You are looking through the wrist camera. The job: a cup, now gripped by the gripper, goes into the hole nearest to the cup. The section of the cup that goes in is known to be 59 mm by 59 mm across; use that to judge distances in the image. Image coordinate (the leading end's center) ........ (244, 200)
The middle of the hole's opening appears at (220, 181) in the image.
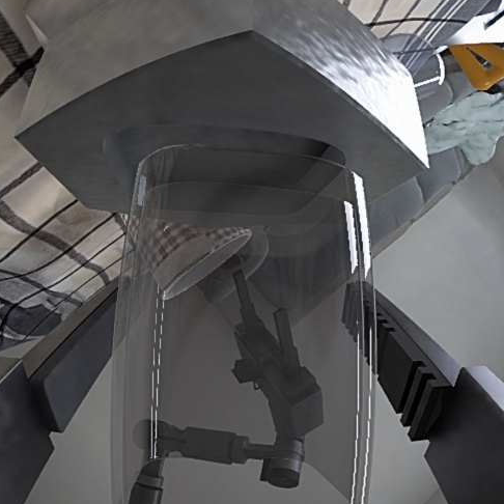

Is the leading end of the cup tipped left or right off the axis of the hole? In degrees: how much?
0.0°

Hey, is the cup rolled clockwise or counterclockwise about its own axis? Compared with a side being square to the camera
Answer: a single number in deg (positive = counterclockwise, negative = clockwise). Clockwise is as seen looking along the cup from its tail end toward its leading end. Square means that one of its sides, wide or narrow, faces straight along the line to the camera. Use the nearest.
-6.7

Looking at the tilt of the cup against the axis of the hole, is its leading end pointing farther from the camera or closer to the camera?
farther

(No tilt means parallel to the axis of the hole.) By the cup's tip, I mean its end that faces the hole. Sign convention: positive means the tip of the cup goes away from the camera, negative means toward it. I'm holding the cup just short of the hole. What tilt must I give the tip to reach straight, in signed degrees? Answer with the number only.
-6.8

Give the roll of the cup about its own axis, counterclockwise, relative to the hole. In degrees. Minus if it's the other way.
0.8

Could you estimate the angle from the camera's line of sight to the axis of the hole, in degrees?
67.0°

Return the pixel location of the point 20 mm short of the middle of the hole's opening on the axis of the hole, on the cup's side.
(216, 243)

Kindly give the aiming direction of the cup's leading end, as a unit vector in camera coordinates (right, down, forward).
[0.03, -1.00, 0.09]

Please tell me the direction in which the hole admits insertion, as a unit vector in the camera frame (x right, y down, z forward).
[0.04, -1.00, -0.03]

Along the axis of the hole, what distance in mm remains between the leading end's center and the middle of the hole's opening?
6.3 mm

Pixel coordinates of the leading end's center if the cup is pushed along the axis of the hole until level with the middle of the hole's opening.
(245, 181)

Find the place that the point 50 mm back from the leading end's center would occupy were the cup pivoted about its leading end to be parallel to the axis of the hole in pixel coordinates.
(237, 369)
